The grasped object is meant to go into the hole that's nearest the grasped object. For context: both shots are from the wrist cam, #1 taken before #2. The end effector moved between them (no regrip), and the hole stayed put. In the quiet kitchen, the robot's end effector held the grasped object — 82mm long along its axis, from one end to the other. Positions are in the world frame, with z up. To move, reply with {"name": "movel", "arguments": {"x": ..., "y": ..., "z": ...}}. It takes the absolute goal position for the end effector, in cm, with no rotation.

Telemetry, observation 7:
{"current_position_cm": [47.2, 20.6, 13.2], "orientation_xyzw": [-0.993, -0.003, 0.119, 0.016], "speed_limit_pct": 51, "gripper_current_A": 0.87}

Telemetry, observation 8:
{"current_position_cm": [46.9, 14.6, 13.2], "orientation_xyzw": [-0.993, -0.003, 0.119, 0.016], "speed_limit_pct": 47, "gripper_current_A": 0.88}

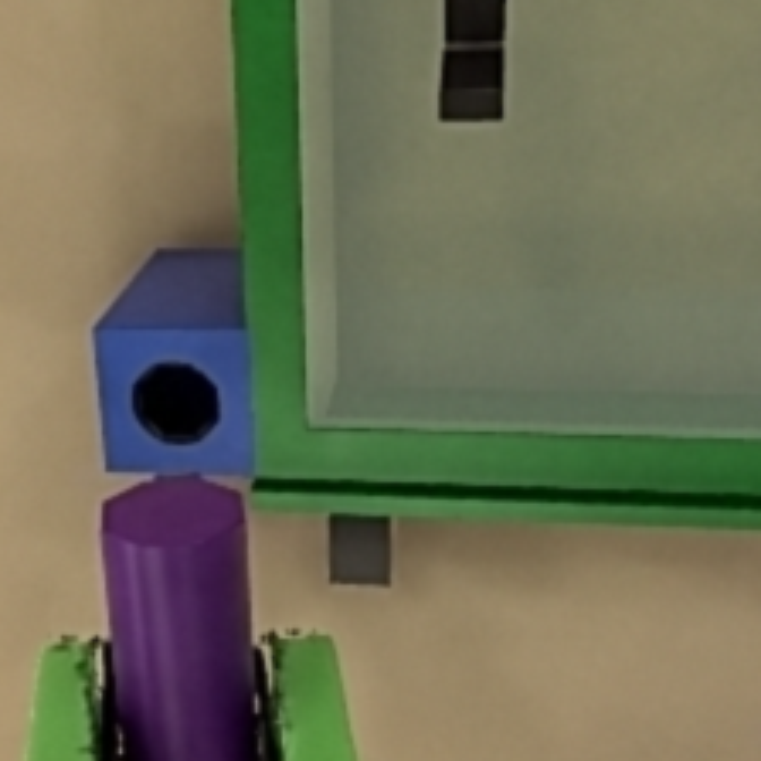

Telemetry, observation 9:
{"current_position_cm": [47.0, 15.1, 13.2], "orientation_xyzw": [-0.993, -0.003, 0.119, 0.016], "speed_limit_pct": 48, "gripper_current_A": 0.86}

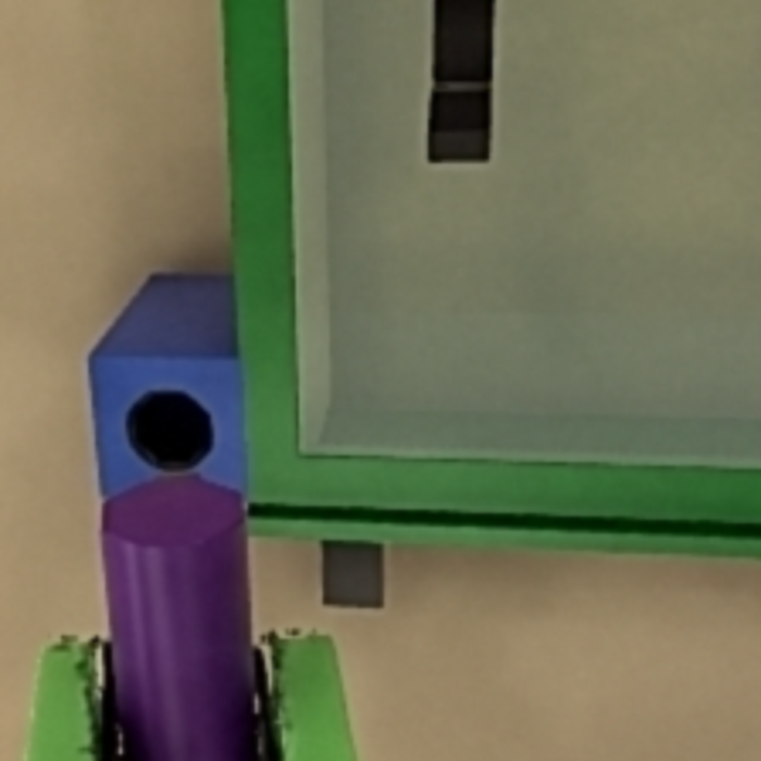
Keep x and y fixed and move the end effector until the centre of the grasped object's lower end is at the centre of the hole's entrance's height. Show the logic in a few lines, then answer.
Now at [47.0, 15.1, 13.2]
Move by [0.0, 0.0, -1.8]
x: 47.0 + 0.0 = 47.0
y: 15.1 + 0.0 = 15.1
z: 13.2 - 1.8 = 11.4
=> {"name": "movel", "arguments": {"x": 47.0, "y": 15.1, "z": 11.4}}

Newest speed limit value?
48%

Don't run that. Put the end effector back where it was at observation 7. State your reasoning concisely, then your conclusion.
Now at [47.0, 15.1, 13.2]
Move by [0.2, 5.5, 0.0]
x: 47.0 + 0.2 = 47.2
y: 15.1 + 5.5 = 20.6
z: 13.2 + 0.0 = 13.2
=> {"name": "movel", "arguments": {"x": 47.2, "y": 20.6, "z": 13.2}}
